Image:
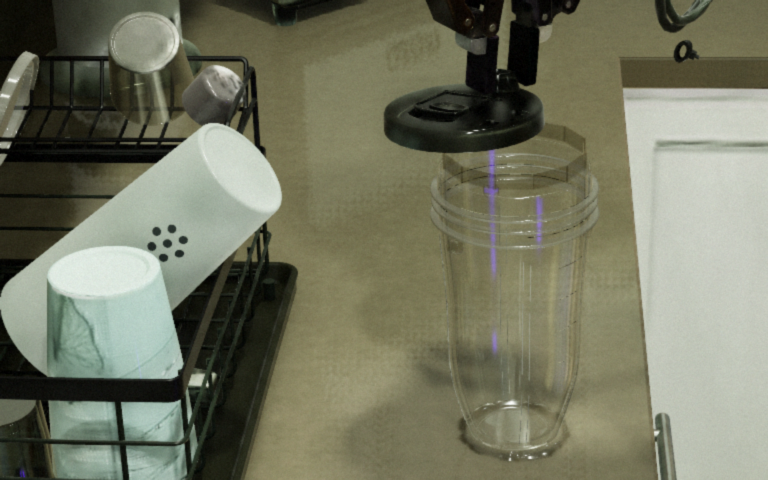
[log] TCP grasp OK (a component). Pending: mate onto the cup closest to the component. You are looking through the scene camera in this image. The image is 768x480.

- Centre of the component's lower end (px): (464, 126)
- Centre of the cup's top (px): (514, 145)
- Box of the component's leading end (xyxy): [384, 102, 544, 153]
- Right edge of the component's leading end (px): (544, 123)
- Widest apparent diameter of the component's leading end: 160 px
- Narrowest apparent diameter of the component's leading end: 51 px
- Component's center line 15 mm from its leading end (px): (463, 103)
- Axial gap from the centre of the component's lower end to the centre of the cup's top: 0.99 cm
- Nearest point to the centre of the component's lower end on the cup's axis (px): (514, 130)
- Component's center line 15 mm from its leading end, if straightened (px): (463, 103)
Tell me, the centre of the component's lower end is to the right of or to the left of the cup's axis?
Left
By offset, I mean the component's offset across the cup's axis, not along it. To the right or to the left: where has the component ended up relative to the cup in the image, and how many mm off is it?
To the left, 30.3 mm
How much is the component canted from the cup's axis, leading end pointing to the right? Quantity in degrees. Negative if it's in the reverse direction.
2
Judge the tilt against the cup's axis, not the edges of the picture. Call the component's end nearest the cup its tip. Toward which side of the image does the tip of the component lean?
Right
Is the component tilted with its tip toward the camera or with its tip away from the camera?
It's tilted 4° with its tip toward the camera.
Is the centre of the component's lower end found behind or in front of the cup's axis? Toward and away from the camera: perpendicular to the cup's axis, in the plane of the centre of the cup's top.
Behind
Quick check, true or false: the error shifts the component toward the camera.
False
